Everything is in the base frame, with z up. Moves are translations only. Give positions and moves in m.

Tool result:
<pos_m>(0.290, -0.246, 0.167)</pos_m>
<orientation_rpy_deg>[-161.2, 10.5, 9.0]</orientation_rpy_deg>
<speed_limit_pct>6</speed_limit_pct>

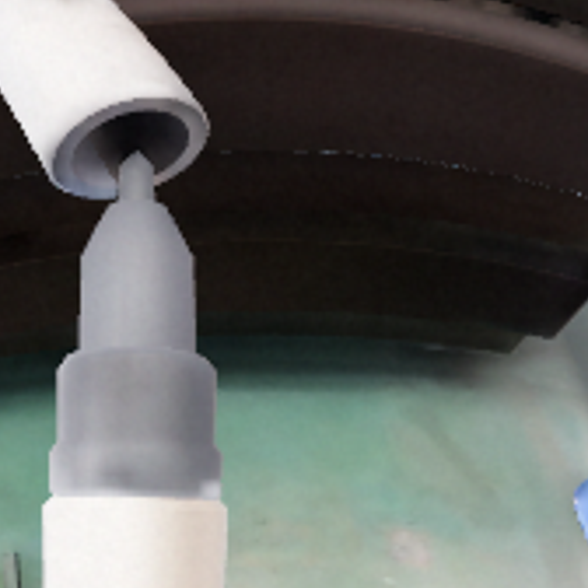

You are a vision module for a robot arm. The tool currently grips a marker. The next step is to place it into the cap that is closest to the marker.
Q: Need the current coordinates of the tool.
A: (0.290, -0.246, 0.167)
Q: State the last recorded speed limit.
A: 6%
